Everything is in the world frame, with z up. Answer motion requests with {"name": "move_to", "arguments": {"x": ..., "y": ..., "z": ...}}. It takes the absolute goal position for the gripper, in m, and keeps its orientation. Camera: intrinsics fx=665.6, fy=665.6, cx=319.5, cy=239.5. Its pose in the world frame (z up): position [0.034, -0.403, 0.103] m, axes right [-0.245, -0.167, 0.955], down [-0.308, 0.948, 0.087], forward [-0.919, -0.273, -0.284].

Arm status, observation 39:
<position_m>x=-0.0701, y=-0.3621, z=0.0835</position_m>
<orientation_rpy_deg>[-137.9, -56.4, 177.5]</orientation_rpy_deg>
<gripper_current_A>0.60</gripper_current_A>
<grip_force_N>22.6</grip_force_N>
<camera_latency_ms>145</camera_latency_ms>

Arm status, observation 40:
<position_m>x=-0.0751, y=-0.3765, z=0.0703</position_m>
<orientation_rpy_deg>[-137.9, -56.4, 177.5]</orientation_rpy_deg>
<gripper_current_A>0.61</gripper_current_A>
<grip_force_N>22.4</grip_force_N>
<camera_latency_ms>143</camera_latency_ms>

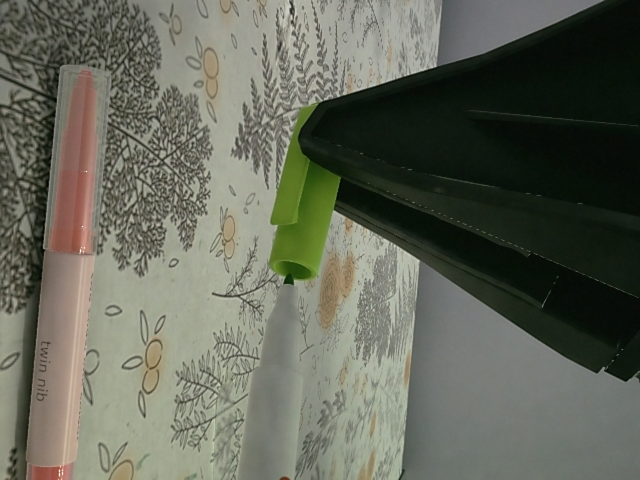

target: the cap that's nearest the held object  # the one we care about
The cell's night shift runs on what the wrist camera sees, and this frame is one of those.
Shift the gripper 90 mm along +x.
{"name": "move_to", "arguments": {"x": 0.0149, "y": -0.3765, "z": 0.0703}}
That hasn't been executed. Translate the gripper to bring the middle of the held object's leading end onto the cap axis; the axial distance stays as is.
{"name": "move_to", "arguments": {"x": -0.0766, "y": -0.3762, "z": 0.0702}}
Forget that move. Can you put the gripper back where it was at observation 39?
{"name": "move_to", "arguments": {"x": -0.0701, "y": -0.3621, "z": 0.0835}}
